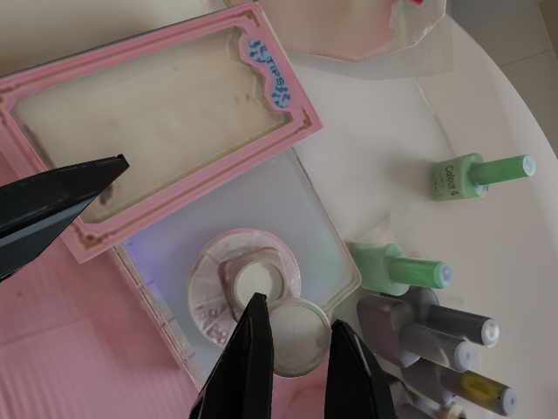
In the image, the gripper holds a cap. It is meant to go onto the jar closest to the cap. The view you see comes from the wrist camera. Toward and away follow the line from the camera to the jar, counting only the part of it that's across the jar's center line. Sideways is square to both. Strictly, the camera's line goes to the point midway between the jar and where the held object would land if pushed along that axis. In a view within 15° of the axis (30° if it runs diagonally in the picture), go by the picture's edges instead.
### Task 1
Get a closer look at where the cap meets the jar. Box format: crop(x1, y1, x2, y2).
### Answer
crop(200, 199, 420, 419)
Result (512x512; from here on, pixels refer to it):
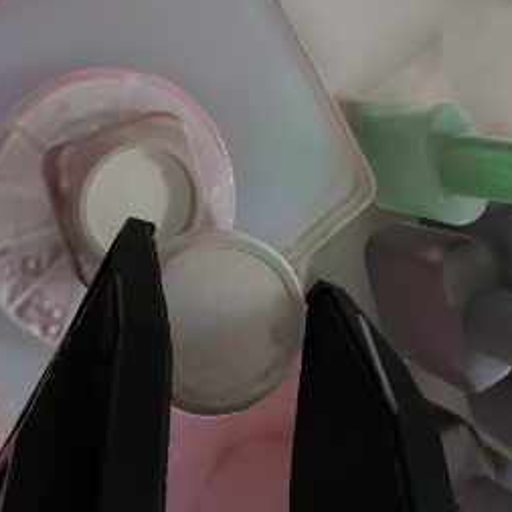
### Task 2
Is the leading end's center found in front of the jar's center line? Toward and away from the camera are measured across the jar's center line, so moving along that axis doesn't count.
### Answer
No
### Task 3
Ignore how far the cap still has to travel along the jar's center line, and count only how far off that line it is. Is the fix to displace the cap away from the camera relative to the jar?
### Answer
No
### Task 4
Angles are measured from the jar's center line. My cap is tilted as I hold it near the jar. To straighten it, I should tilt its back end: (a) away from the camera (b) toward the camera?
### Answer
a
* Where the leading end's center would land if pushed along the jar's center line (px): (171, 290)
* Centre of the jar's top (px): (144, 203)
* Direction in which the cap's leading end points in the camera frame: [-0.27, 0.08, 0.96]
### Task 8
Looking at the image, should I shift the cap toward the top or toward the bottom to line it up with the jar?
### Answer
Shift it toward the top of the image.
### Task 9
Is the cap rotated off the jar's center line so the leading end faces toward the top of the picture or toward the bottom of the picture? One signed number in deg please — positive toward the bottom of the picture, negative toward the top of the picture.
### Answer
-4
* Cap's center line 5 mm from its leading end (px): (219, 324)
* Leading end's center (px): (210, 315)
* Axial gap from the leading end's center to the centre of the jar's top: 17.6 mm
